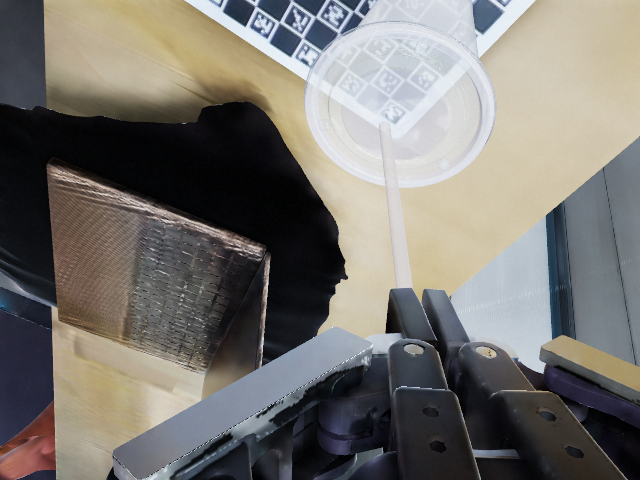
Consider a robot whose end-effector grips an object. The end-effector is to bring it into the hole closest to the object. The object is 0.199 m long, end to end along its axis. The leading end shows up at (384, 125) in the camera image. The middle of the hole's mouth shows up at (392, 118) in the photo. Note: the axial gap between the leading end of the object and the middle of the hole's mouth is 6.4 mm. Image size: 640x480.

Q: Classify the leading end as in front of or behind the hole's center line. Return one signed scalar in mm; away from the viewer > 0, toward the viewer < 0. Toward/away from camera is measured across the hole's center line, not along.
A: 1.1

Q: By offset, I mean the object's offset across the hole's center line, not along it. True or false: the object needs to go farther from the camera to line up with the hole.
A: False

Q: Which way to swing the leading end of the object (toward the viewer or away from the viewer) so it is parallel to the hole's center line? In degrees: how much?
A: Toward, 9°

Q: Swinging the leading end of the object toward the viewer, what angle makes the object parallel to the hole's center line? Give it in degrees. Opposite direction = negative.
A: 9

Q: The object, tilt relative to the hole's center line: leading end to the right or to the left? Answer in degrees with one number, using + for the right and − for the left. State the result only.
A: -11

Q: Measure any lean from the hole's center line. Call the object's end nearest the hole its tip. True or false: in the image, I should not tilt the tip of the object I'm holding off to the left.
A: True
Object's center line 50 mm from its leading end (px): (391, 180)
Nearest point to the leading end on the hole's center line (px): (391, 125)
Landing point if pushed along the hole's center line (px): (386, 118)
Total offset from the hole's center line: 3.5 mm
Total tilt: 14°
